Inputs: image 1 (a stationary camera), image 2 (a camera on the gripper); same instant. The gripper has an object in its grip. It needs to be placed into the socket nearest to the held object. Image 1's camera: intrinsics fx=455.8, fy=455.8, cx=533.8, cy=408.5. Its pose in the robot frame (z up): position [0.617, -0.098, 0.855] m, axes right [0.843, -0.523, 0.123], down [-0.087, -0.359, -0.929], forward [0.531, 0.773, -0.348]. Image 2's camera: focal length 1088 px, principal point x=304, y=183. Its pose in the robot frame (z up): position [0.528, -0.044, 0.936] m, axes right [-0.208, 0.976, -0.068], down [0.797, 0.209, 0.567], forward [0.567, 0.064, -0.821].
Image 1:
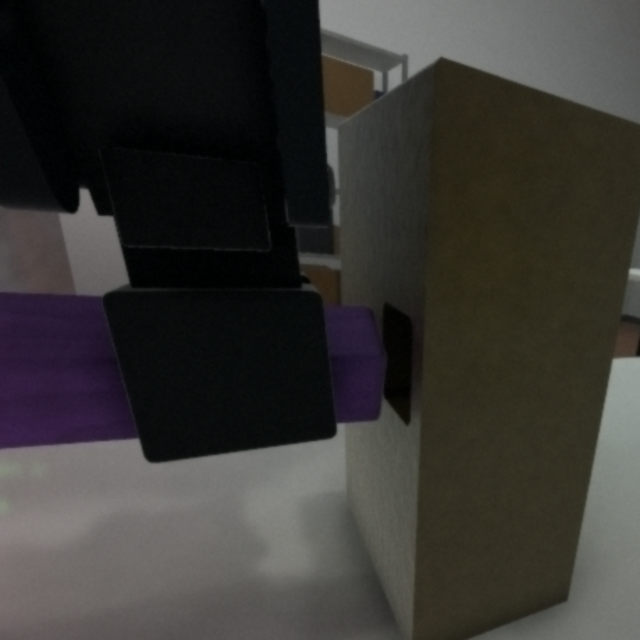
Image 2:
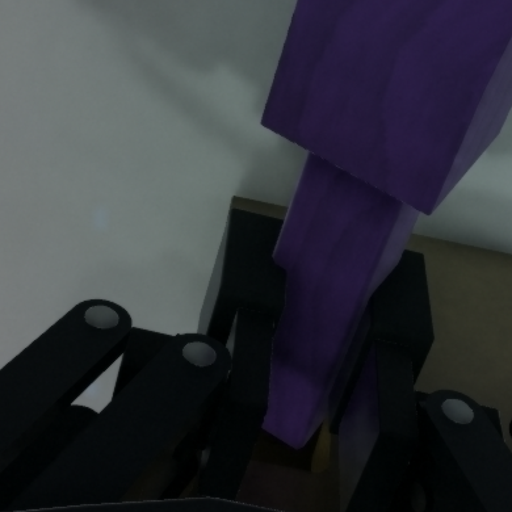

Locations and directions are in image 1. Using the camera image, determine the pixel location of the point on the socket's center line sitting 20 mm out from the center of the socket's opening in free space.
x=235, y=367
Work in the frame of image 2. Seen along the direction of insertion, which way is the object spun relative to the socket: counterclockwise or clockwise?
It's spun clockwise.
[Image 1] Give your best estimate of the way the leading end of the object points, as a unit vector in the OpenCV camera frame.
[0.87, -0.07, 0.48]
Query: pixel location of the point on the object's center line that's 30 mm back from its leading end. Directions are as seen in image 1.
x=103, y=369
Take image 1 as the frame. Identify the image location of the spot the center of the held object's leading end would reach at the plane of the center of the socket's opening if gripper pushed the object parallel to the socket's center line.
x=395, y=363
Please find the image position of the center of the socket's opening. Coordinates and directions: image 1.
x=395, y=362
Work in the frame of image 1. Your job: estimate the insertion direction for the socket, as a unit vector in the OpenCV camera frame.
[0.84, -0.09, 0.53]
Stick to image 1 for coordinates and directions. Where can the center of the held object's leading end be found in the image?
x=377, y=364
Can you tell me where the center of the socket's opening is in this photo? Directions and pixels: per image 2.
x=277, y=417
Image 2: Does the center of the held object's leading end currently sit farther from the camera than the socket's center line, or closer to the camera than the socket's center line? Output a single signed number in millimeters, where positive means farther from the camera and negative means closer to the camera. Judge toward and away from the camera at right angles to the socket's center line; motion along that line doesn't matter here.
0
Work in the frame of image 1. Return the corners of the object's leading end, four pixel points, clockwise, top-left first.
x=373, y=302, x=389, y=356, x=380, y=424, x=367, y=370
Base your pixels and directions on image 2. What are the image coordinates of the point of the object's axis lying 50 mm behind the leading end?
x=403, y=86
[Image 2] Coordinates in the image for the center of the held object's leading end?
x=281, y=402
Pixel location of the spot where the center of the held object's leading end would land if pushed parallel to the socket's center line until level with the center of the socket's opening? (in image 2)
x=277, y=416
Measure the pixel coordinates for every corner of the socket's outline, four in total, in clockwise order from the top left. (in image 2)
x=229, y=365, x=333, y=386, x=328, y=474, x=214, y=452
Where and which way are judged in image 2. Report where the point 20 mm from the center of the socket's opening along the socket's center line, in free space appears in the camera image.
x=308, y=307
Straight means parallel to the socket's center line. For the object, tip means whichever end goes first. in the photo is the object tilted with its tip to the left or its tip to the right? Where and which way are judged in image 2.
left
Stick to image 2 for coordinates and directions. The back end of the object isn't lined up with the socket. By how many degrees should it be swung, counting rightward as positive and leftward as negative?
-4°
